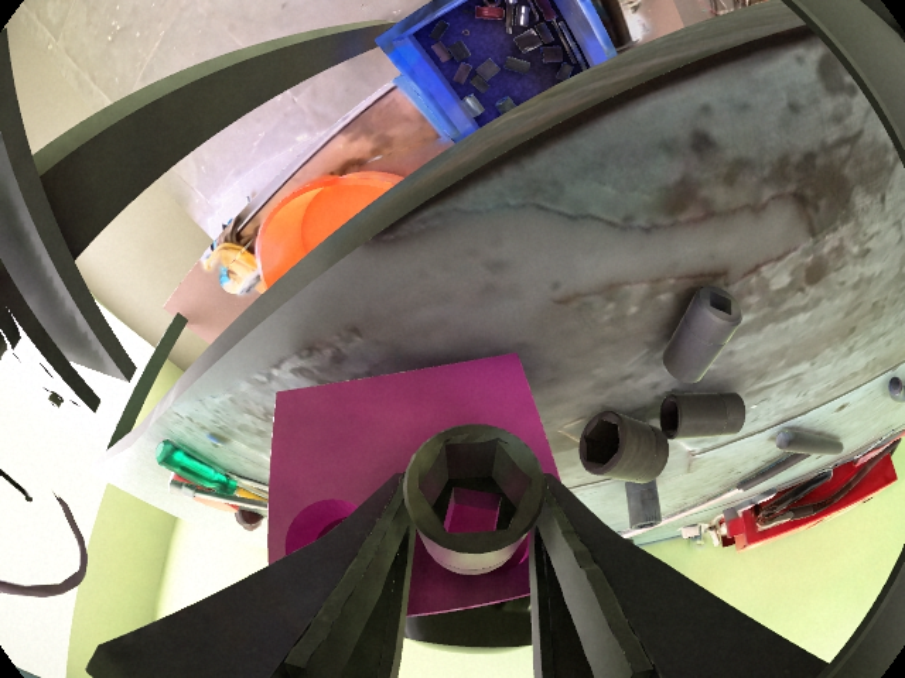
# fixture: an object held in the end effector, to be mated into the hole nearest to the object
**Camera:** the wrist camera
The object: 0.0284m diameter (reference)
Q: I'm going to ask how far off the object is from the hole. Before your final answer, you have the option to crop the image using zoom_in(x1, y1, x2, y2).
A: zoom_in(370, 410, 590, 630)
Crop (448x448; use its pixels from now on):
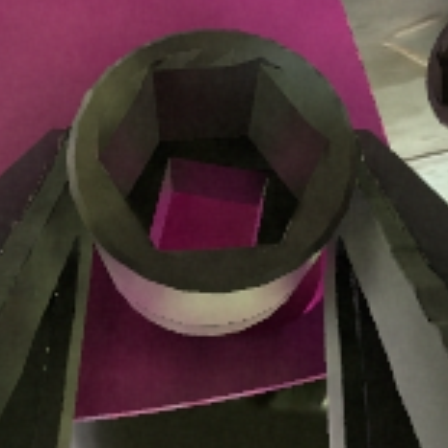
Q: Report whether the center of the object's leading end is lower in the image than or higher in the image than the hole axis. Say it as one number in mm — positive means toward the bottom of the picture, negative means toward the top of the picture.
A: 1
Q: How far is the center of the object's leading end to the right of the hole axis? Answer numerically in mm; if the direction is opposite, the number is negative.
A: -4
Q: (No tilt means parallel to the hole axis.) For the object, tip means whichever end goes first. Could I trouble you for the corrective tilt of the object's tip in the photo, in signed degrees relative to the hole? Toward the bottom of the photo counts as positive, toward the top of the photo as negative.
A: -2°
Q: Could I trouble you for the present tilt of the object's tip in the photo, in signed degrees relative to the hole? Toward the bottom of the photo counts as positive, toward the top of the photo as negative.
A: +2°
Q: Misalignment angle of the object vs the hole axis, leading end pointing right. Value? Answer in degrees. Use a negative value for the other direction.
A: -1
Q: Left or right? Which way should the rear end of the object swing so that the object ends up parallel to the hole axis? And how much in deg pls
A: left, 1°
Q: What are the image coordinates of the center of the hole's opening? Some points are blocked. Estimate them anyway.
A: (236, 234)
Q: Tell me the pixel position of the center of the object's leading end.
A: (206, 239)
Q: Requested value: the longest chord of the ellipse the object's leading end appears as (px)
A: 203 px
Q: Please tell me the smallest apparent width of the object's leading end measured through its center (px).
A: 187 px
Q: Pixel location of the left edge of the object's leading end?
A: (104, 239)
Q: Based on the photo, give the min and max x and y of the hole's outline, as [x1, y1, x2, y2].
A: [127, 136, 342, 337]
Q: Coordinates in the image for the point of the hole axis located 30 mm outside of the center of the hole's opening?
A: (244, 178)
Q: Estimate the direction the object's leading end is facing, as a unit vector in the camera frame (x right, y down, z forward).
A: [0.03, 0.67, 0.74]
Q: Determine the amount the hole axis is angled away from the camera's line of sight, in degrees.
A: 12°
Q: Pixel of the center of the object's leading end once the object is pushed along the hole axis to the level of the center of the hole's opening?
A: (206, 244)
